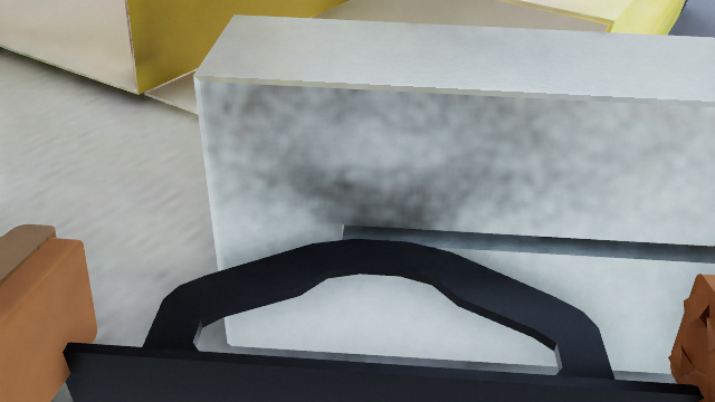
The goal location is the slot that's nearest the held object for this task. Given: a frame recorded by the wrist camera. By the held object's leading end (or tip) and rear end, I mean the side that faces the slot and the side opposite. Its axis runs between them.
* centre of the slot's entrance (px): (535, 244)
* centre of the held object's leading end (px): (381, 244)
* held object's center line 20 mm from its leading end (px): (375, 366)
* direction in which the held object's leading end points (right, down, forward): [0.07, -0.60, 0.80]
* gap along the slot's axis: 1.5 mm
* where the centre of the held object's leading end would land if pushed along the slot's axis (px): (381, 237)
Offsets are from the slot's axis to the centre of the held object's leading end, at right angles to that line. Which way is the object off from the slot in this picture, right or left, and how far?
Left, 20.0 mm
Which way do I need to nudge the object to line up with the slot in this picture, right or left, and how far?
Right, 20.0 mm
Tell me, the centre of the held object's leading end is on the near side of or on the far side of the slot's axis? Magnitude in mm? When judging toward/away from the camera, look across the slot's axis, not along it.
near side, 4.1 mm
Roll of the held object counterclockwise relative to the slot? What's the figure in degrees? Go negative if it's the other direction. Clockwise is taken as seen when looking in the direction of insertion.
0
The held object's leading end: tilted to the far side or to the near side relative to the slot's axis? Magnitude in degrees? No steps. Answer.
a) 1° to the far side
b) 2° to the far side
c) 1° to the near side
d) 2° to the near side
d
